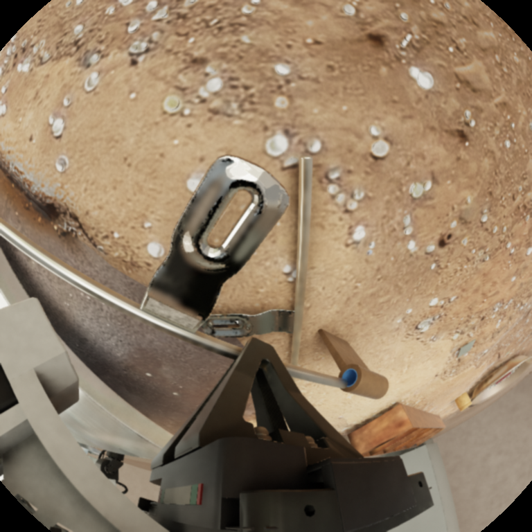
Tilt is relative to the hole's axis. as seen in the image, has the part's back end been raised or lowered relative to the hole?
it's been lowered.
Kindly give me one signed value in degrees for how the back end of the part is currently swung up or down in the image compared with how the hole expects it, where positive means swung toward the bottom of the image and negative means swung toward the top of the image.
+3°
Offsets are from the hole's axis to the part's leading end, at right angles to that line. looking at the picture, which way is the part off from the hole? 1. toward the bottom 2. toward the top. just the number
1
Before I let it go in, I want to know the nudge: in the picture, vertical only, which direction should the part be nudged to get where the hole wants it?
Up
